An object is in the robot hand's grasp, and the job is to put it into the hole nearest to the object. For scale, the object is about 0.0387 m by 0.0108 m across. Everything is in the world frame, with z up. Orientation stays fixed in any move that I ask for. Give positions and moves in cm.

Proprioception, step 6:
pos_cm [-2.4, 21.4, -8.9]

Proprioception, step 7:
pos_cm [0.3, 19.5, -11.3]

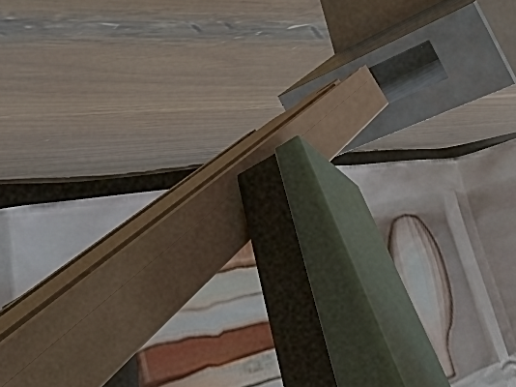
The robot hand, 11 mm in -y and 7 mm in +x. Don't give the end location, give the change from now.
[0.7, -1.1, 0.0]
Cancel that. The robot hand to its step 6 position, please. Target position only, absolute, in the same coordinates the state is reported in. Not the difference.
[-2.4, 21.4, -8.9]
